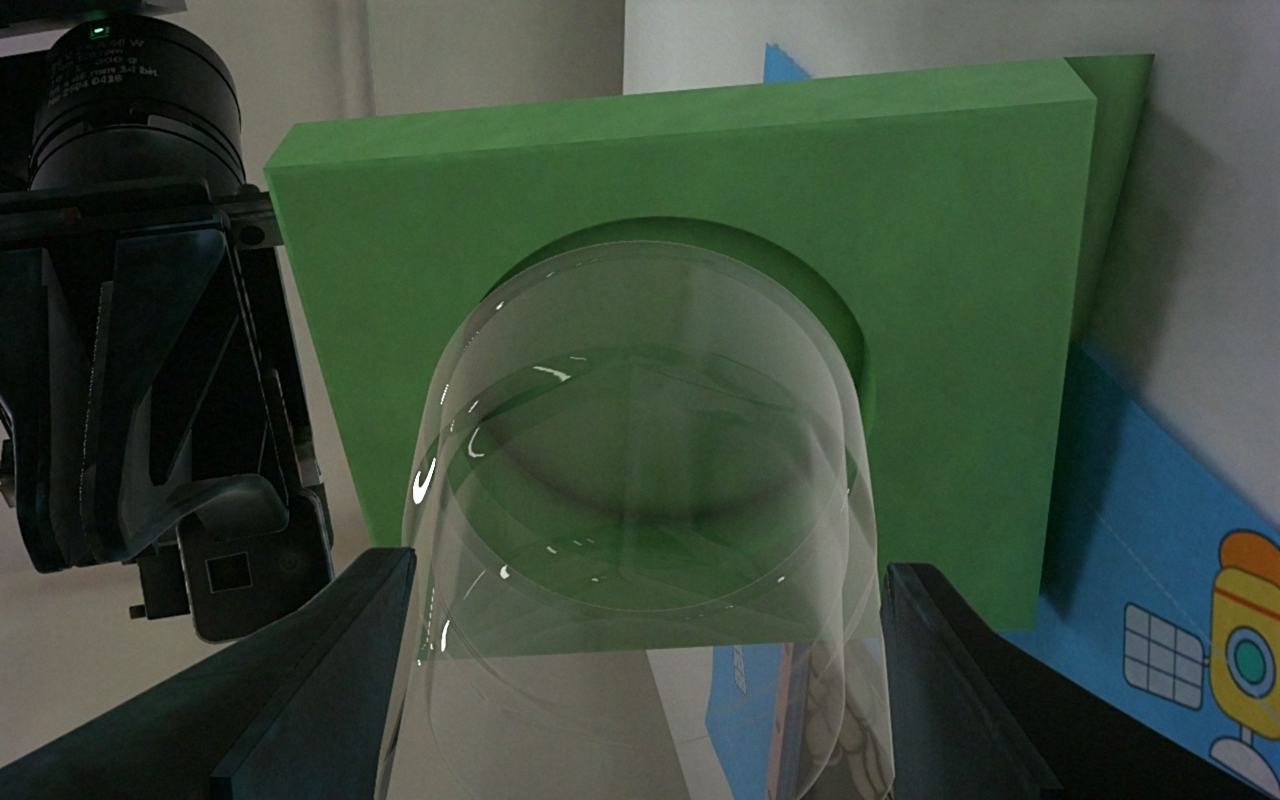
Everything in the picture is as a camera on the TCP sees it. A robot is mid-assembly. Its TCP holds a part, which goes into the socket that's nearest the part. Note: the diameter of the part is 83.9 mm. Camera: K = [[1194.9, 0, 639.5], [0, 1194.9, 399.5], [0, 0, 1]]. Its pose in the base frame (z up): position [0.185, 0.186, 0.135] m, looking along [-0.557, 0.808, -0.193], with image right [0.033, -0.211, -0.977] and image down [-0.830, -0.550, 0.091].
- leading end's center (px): [642, 444]
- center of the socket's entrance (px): [661, 410]
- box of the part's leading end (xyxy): [425, 238, 858, 619]
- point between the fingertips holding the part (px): [641, 648]
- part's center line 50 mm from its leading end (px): [637, 599]
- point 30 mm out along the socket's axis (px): [660, 504]
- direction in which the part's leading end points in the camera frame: [0.02, -0.45, 0.89]
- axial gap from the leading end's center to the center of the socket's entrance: 11.2 mm
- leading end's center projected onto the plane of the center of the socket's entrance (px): [643, 412]
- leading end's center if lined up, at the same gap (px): [661, 442]

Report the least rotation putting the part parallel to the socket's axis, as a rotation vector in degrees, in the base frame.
[0, -2, -7]

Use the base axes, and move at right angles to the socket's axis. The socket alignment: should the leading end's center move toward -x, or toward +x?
+x

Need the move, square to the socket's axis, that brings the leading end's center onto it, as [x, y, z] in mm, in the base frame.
[0.6, -0.9, -3.6]

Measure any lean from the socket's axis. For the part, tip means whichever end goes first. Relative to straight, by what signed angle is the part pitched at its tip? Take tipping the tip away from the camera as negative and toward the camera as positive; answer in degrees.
-7°

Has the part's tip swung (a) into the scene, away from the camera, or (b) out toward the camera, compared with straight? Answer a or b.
a

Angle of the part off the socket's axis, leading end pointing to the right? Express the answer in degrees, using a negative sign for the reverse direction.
0

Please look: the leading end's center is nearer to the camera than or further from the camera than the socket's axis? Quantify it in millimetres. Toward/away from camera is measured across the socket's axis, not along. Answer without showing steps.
further, 0.6 mm

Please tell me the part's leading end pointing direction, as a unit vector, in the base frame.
[-0.12, 0.97, -0.23]
